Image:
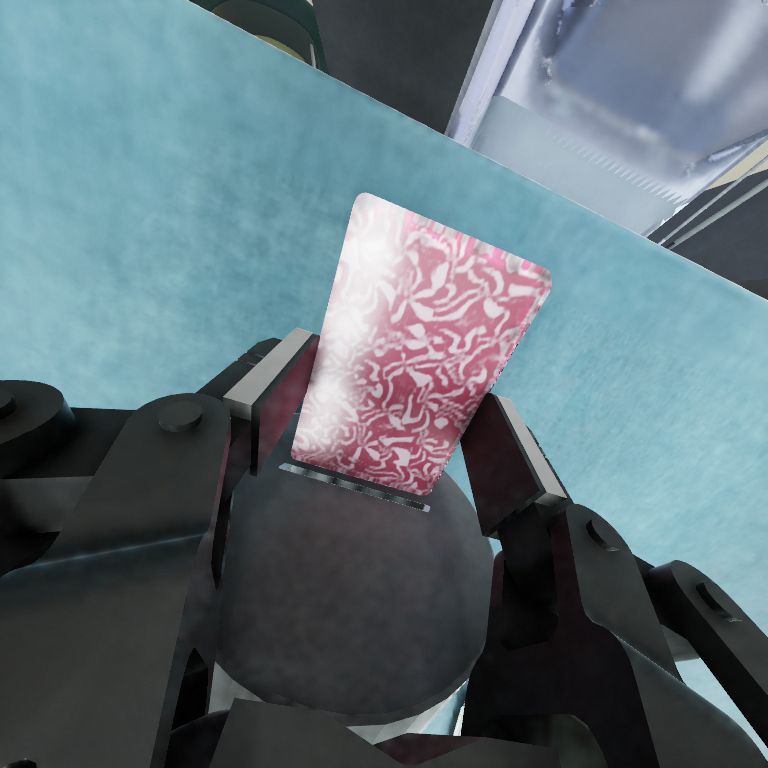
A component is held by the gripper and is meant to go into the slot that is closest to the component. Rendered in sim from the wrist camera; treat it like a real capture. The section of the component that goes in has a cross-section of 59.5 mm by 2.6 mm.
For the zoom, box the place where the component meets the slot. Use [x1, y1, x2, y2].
[180, 140, 590, 550]
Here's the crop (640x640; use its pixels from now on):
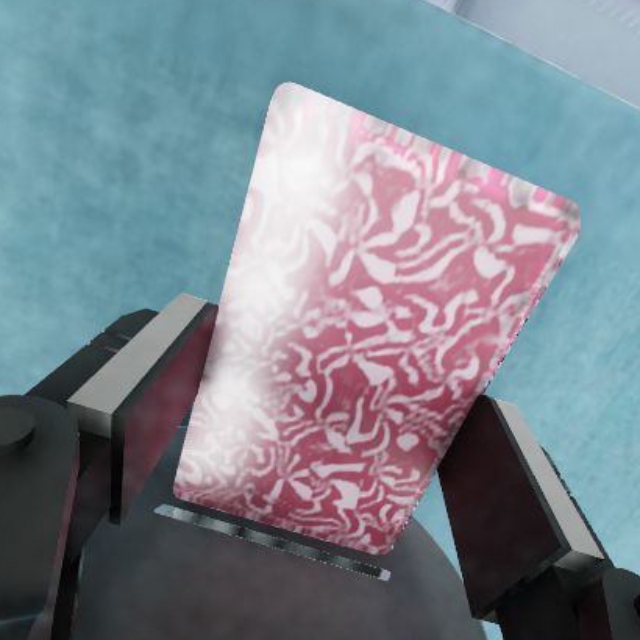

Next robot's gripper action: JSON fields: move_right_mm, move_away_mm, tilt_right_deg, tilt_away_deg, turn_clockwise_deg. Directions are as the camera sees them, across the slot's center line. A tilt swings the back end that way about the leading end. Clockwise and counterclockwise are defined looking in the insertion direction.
{"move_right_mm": 0.2, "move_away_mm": 0.1, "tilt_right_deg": 0, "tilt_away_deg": 4, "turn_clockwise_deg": 0}

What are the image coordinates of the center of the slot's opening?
[278, 543]

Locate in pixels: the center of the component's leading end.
[283, 528]

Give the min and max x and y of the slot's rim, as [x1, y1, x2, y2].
[163, 505, 384, 579]

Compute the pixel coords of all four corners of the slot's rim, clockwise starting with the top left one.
[168, 505], [382, 569], [384, 579], [163, 514]

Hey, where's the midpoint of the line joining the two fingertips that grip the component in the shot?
[338, 392]

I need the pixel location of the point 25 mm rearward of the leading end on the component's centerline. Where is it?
[316, 451]

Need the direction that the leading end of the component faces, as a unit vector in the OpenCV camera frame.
[-0.35, 0.87, 0.36]

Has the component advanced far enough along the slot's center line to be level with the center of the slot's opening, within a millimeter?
no

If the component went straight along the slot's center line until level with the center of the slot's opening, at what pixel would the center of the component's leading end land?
[277, 543]

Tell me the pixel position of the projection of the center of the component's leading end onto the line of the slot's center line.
[284, 528]
